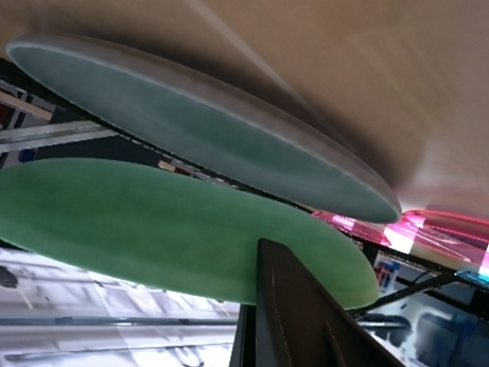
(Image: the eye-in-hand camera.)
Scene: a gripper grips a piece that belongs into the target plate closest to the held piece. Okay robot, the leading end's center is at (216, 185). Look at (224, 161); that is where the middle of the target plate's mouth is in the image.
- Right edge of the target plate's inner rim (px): (366, 221)
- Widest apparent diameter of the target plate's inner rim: 417 px
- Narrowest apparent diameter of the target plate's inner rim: 57 px
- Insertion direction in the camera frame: [0.37, -0.93, 0.05]
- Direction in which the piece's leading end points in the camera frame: [0.26, -0.97, 0.01]
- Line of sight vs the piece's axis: 89 degrees
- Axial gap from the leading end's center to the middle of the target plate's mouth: 19.6 mm
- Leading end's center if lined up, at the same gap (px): (214, 185)
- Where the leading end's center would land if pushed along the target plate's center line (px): (226, 161)
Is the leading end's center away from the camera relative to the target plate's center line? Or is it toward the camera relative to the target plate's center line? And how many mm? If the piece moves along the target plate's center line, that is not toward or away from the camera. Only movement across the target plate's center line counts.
Hard to tell from this view: somewhere between 12.0 mm toward and 17.0 mm away. I'd look again from closer, or from another side.
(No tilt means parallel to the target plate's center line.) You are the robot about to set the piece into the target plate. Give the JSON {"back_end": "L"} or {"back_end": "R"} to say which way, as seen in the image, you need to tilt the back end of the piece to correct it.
{"back_end": "L"}
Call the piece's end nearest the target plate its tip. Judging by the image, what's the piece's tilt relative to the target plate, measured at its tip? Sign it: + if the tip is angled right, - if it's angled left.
-7°
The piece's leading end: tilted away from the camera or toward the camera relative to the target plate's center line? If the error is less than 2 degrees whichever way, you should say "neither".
neither
